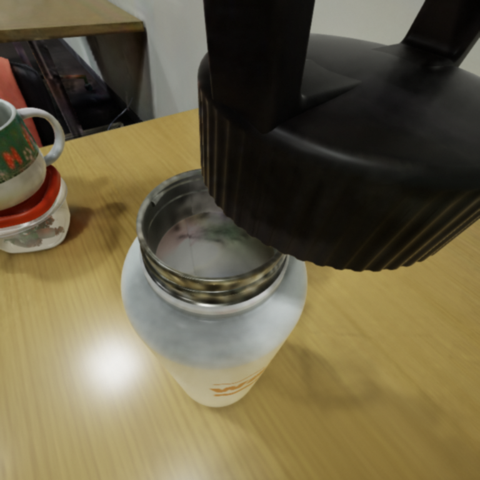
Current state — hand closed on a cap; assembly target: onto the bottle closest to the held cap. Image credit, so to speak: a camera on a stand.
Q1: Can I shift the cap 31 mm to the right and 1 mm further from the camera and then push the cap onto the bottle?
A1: No. That move goes the wrong way. Move the cap 31 mm to the left and 1 mm further from the camera. Then guide it straight on.
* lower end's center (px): (322,169)
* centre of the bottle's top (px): (215,213)
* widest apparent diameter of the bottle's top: 157 px
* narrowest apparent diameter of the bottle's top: 115 px
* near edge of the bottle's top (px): (193,281)
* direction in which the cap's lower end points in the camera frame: [-0.09, 0.62, 0.78]
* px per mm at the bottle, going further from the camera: 2.0
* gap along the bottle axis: 27 mm
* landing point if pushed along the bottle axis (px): (298,230)
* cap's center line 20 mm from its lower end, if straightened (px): (352,92)
